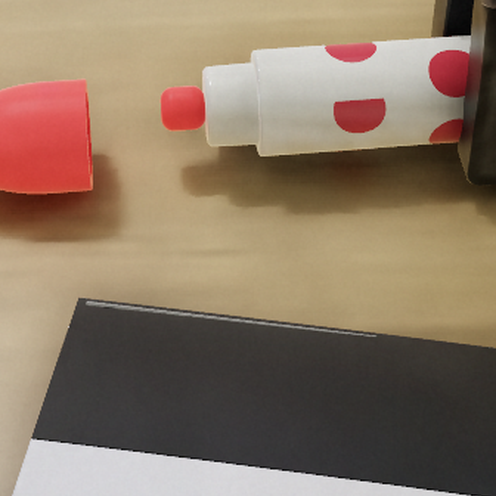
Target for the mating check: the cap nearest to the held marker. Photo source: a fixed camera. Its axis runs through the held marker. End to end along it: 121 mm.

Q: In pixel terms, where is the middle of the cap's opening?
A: (88, 134)
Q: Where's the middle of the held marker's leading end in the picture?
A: (160, 110)
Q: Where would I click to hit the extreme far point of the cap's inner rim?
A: (90, 133)
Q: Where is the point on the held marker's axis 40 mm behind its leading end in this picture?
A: (410, 92)
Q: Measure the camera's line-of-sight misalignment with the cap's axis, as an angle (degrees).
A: 87.9 deg
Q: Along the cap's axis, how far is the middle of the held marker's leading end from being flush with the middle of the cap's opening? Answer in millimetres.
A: 11 mm
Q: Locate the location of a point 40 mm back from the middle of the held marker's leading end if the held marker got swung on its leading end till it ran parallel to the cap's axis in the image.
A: (409, 93)
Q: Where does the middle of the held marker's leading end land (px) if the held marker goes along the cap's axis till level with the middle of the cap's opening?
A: (87, 115)
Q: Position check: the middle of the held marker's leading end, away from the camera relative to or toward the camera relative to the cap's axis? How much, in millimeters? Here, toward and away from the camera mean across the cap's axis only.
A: Unclear from this view: somewhere between 12 mm toward and 13 mm away. I'd look again from closer, or from another side.
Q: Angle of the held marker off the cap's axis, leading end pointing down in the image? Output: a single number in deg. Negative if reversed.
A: 0.2
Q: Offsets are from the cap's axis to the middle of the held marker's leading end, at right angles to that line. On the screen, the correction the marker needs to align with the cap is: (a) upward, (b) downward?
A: (b) downward
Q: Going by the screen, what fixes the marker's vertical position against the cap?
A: Bring it lower
